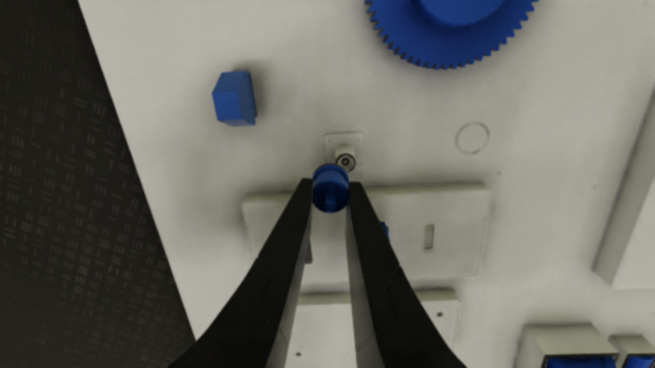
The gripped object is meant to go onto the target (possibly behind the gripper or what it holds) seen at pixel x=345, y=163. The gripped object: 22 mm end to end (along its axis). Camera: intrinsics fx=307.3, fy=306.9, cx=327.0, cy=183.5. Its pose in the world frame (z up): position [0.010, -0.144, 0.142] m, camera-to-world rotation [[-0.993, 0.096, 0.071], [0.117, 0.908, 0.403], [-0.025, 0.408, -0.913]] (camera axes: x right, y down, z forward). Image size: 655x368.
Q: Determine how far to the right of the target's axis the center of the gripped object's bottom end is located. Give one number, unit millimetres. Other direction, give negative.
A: -6.3

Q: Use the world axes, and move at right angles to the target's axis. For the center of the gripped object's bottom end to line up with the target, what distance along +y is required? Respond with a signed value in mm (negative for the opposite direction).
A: -3.8

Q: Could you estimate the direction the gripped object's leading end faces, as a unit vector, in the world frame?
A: [0.01, -0.02, -1.00]

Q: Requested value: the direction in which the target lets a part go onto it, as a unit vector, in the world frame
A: [0.00, 0.00, -1.00]

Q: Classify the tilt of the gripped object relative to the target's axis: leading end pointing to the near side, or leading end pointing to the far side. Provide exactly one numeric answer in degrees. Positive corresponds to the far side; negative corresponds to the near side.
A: -1.3

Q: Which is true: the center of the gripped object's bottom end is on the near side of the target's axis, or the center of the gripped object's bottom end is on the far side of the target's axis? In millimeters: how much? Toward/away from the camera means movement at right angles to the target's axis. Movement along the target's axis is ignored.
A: 4.4 mm to the far side

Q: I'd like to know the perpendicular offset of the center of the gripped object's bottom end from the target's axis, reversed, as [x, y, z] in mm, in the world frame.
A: [-6.7, -3.8, 0.0]

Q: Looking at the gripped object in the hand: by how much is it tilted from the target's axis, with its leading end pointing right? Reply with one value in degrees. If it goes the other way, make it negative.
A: -0.7

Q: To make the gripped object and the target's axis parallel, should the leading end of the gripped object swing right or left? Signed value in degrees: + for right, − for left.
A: 0.7
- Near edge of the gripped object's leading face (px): (329, 162)
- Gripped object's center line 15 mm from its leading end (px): (330, 197)
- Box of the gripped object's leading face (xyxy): [312, 162, 348, 196]
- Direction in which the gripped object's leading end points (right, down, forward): [0.01, -0.43, 0.90]
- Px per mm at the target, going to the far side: 2.3
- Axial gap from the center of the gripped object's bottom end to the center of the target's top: 6.8 mm
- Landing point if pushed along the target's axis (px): (330, 173)
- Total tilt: 1.4°
